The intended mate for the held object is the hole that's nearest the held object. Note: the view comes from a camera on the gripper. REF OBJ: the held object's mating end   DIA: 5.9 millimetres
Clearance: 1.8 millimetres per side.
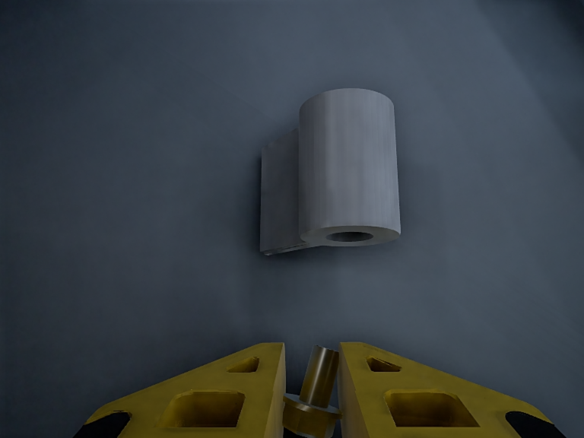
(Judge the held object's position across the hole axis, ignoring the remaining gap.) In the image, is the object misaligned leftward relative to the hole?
Yes
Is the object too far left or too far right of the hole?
left
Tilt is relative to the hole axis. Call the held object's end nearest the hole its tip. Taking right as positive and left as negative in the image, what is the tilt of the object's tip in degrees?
16°
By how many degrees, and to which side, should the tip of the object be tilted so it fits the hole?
16° to the left
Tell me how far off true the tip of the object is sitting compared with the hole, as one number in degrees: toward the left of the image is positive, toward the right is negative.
-16°
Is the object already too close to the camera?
No
